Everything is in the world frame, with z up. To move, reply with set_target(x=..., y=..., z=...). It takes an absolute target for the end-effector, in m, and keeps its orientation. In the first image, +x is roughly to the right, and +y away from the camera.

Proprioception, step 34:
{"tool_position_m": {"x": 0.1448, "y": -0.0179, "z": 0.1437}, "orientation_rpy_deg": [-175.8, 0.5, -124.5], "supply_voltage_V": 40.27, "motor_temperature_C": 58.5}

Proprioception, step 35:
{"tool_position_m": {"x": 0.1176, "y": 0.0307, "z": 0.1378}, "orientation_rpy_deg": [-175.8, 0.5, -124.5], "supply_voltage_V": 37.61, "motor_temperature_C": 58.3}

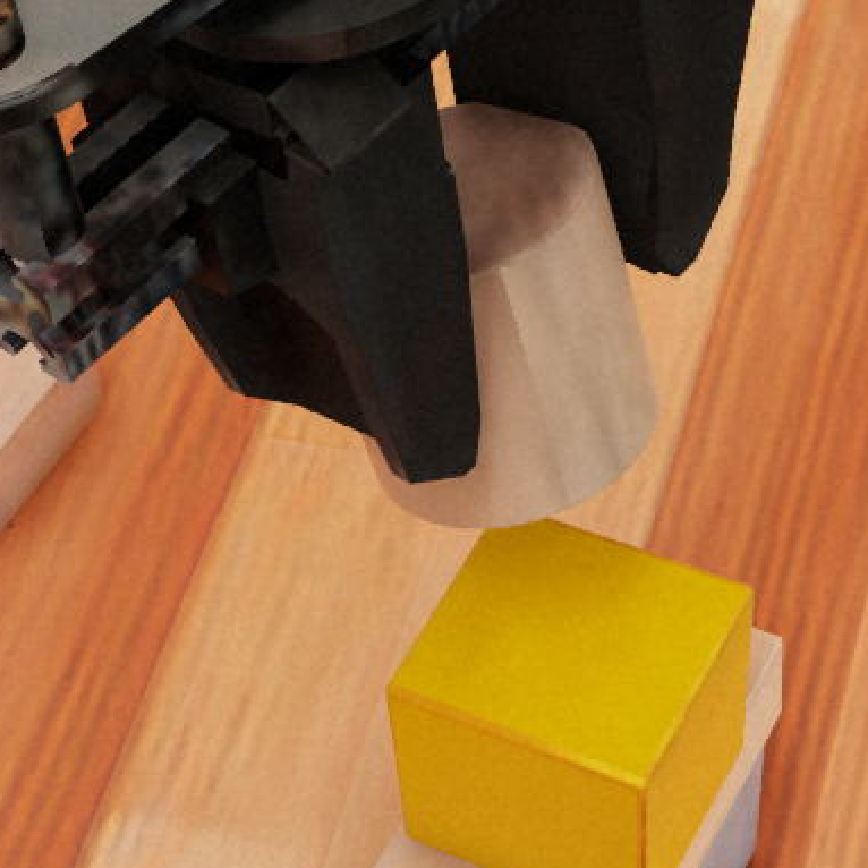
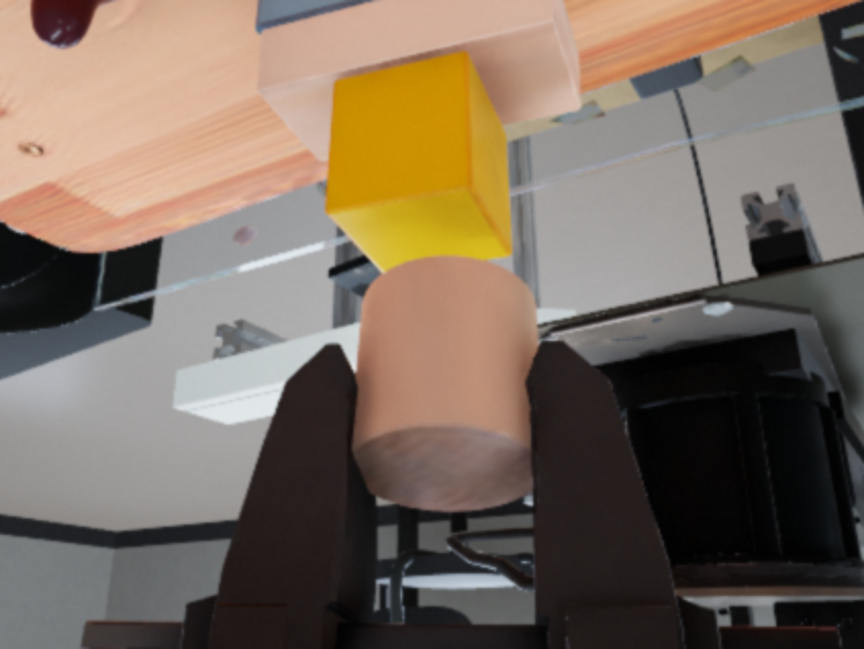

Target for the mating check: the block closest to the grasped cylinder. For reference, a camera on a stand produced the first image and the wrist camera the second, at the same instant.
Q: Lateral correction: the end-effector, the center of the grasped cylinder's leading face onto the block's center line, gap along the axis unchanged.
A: set_target(x=0.1233, y=0.0199, z=0.1378)
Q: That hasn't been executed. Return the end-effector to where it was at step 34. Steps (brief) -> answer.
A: Now at {"x": 0.1176, "y": 0.0307, "z": 0.1378}
Move by {"x": 0.0272, "y": -0.0486, "z": 0.0059}
x: 0.1176 + 0.0272 = 0.1448
y: 0.0307 - 0.0486 = -0.0179
z: 0.1378 + 0.0059 = 0.1437
Answer: set_target(x=0.1448, y=-0.0179, z=0.1437)
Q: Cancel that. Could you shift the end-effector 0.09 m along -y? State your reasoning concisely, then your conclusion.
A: Now at {"x": 0.1176, "y": 0.0307, "z": 0.1378}
Move by {"x": 0.0000, "y": -0.0900, "z": 0.0000}
x: 0.1176 + 0.0000 = 0.1176
y: 0.0307 - 0.0900 = -0.0593
z: 0.1378 + 0.0000 = 0.1378
Answer: set_target(x=0.1176, y=-0.0593, z=0.1378)
